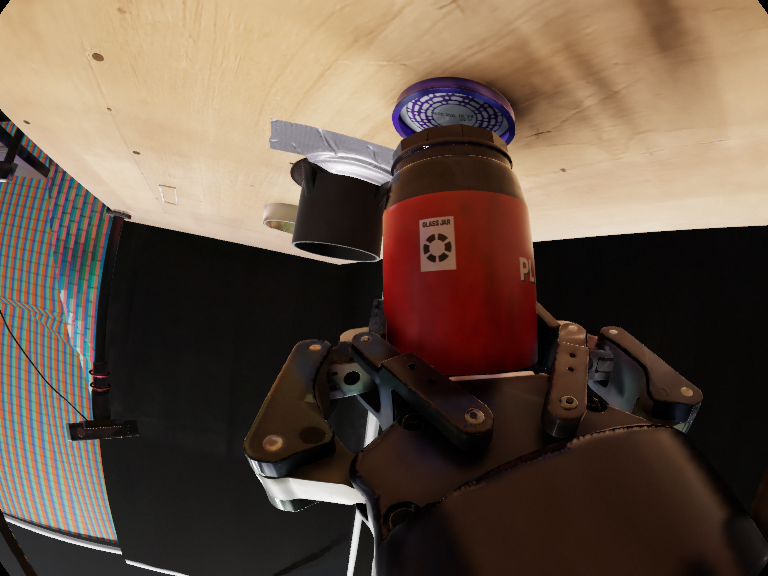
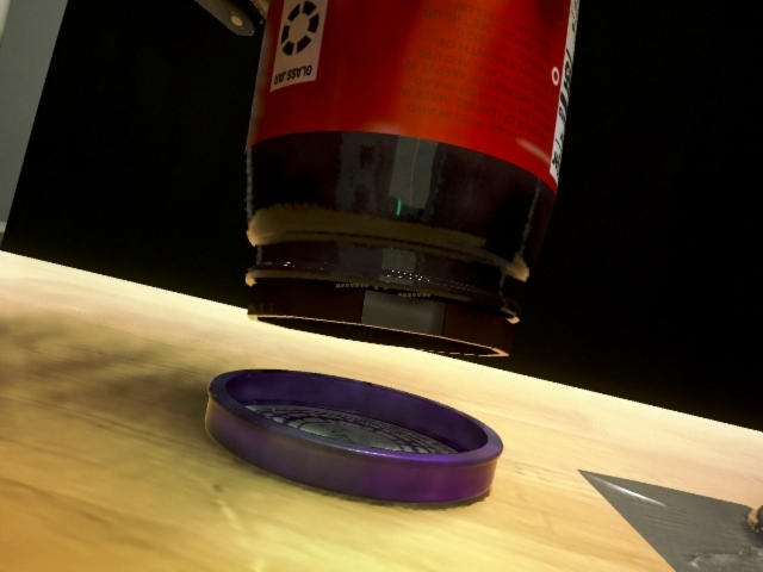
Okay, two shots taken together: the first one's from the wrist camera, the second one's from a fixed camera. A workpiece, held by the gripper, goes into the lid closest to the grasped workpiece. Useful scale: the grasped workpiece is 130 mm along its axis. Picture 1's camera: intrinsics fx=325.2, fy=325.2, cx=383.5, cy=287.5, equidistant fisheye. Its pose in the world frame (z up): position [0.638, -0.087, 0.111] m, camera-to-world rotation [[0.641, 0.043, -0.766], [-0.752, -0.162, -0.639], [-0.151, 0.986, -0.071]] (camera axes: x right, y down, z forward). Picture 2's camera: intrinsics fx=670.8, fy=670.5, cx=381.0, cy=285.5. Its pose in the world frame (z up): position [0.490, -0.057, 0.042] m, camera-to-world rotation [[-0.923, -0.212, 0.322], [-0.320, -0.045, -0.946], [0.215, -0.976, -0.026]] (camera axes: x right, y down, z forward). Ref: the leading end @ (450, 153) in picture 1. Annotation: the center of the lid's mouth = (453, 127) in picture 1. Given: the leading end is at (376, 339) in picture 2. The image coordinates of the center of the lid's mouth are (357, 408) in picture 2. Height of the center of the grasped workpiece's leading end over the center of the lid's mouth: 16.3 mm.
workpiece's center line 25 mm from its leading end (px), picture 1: (454, 197)
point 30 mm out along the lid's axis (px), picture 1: (448, 176)
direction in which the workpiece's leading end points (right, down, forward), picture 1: [-0.02, -1.00, 0.09]
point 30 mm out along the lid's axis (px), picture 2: (386, 279)
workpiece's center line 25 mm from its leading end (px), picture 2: (392, 231)
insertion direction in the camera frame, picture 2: [-0.22, 0.98, 0.03]
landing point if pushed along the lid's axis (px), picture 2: (361, 409)
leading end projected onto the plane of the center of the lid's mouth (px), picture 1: (452, 128)

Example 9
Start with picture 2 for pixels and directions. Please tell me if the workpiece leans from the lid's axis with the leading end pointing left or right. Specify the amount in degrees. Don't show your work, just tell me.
4° right

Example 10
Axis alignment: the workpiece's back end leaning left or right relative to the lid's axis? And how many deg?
4° left

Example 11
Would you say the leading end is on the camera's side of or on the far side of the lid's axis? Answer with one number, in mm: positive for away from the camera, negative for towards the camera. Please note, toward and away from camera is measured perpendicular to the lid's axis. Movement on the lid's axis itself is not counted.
0.1

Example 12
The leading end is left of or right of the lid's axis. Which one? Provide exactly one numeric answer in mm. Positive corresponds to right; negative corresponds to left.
0.8

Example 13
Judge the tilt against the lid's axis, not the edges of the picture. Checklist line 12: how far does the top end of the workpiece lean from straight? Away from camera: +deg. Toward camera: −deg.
9°
